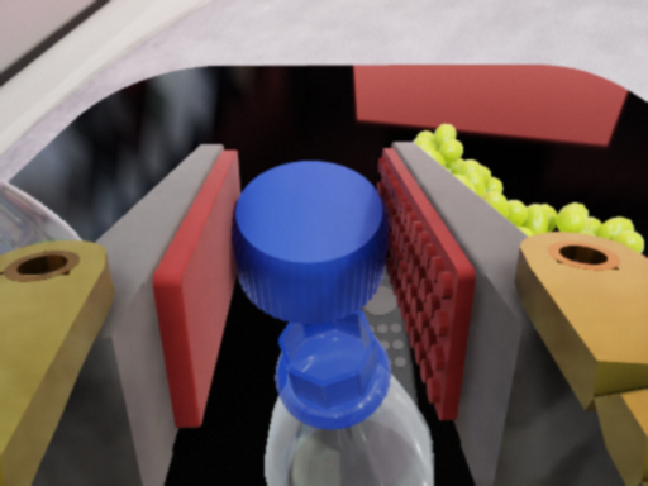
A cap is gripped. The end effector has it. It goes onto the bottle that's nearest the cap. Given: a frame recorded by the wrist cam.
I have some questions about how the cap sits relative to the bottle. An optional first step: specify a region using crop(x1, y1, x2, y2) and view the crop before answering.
crop(160, 140, 430, 410)
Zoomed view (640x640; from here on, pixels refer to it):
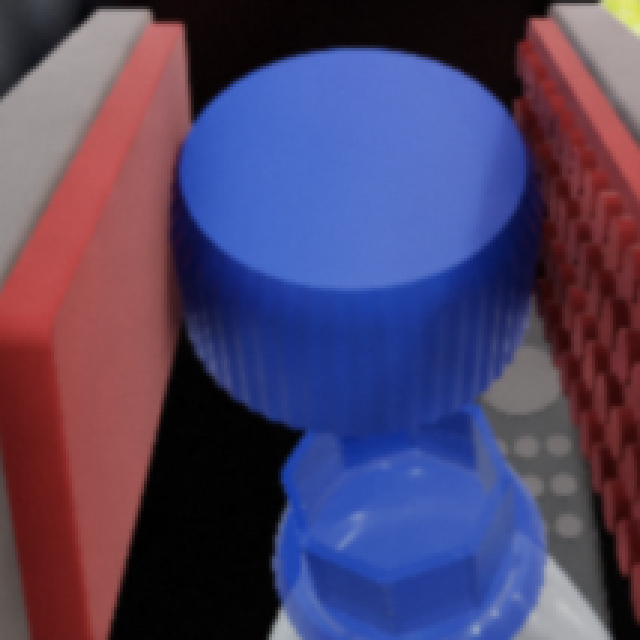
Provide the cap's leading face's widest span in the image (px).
346
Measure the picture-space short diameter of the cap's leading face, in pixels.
266
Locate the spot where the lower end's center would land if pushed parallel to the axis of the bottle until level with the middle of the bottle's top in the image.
[394, 476]
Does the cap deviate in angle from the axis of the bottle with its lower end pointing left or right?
Left
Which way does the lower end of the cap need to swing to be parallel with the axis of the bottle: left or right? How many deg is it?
6° right
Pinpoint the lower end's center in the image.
[358, 290]
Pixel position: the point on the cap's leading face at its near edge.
[386, 435]
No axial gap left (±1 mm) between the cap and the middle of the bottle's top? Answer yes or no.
No
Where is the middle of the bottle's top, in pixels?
[394, 474]
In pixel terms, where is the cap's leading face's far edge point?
[335, 171]
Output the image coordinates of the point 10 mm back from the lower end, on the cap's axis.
[355, 211]
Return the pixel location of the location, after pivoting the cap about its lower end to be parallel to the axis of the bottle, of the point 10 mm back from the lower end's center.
[343, 213]
